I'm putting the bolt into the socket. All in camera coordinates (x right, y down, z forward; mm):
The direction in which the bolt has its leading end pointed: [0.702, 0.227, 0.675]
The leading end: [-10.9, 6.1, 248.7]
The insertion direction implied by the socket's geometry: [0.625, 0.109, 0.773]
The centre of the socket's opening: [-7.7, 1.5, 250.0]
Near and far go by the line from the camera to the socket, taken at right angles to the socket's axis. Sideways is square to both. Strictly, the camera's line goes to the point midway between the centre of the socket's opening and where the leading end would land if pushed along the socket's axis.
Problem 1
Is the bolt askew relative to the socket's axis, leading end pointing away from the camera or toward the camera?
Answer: toward
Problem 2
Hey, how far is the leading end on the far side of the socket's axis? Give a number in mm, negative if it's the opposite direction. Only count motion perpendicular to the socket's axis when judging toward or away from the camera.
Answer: 1.2
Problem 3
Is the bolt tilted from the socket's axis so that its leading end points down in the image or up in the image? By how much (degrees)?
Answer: down, 6°
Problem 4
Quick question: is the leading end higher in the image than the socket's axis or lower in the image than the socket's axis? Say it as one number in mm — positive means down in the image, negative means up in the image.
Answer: 5.1
